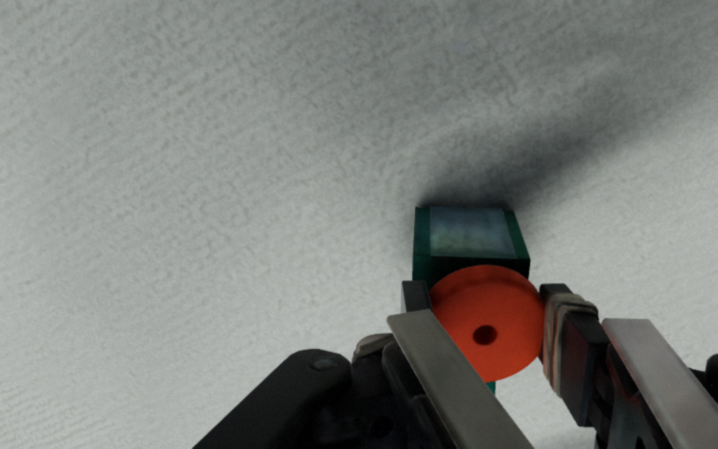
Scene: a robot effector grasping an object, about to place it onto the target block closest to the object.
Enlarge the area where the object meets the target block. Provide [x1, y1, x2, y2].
[370, 200, 600, 430]
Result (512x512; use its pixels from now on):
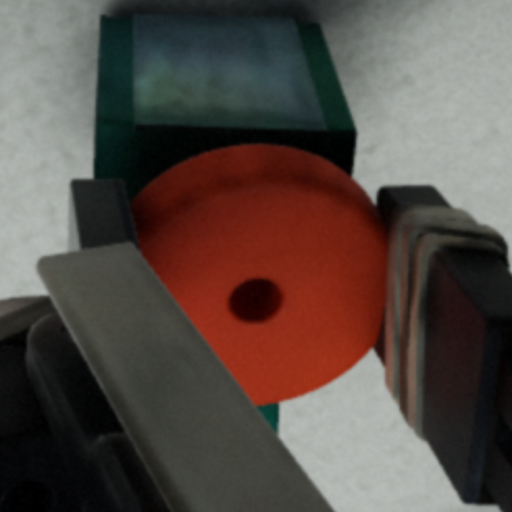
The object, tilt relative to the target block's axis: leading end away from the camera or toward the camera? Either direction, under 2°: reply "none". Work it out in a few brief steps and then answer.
If it were straight, the object would be seen about 33° from end-on
It's seen about 38° from end-on
Its tail end leans 38 - 33 = 5° away from the camera, so its leading end points toward the camera
Final answer: toward
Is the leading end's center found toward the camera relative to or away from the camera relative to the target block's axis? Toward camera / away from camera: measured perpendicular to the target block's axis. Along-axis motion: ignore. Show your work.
Leading end at x=242, y=257, target block at x=220, y=210
Gap along the axis ≈ 10.1 mm
Pushed straight on, it lands at x=236, y=217
Its miss has a component of 8.6 px away from the camera
Scale that way ≈ 6.26 px/mm
Offset = 8.6 / 6.26 = 1.4 mm
Final answer: away
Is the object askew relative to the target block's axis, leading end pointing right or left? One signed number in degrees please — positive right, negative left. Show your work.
Leading end at x=242, y=257
10 mm back along its center line: x=257, y=305
If it were straight, that would be at x=248, y=301
The difference has a component of 8.8 px right
At about 8.19 px/mm, that's 8.8 / 8.19 = 1.1 mm
Its tail end leans asin(1.1 / 10) = 6° that way, so its leading end points left
Final answer: -6
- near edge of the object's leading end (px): x=228, y=141
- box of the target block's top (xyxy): [93, 121, 358, 296]
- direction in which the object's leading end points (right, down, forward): [-0.01, -0.46, 0.89]
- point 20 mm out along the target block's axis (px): x=230, y=293
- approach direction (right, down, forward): [0.11, -0.41, 0.91]
